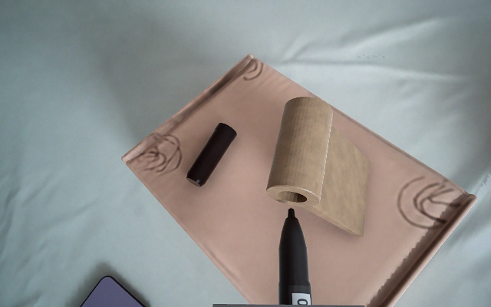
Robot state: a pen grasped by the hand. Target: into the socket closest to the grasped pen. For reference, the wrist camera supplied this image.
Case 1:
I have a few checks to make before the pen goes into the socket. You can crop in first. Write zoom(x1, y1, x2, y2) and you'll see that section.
zoom(190, 127, 370, 307)
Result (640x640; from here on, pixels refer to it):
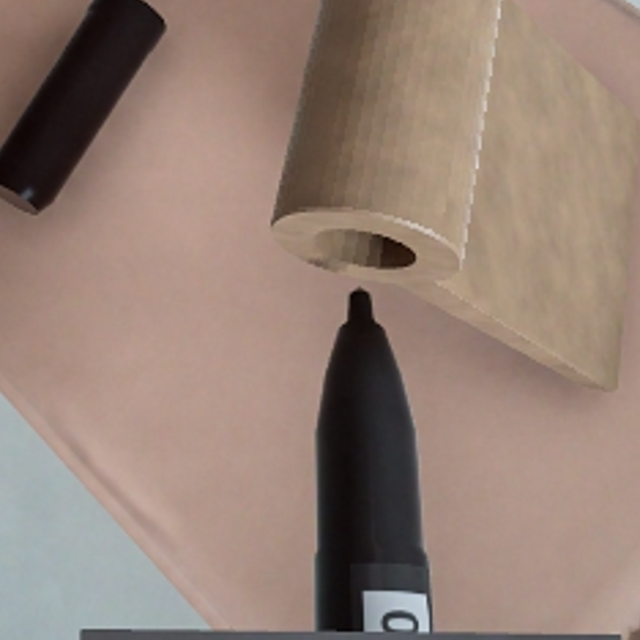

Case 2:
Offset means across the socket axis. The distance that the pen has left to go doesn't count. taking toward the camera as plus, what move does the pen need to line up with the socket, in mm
+6.7 mm

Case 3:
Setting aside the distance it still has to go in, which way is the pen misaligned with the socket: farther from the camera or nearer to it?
Farther

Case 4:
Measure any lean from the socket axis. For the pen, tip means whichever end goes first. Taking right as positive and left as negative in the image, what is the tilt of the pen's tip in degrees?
-12°

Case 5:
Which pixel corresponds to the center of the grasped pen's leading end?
(359, 286)

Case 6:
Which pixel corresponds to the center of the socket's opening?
(364, 249)

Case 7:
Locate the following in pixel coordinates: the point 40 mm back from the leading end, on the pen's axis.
(371, 575)

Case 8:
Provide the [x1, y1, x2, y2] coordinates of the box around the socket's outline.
[312, 228, 417, 269]

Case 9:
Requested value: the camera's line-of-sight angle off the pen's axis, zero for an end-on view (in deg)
69 degrees

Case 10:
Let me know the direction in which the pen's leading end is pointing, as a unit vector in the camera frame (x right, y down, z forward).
[0.03, -0.86, 0.50]

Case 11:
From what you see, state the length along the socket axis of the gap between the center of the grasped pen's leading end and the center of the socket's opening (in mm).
3.3 mm

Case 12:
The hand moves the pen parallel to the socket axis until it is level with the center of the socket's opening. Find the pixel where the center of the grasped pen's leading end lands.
(363, 264)
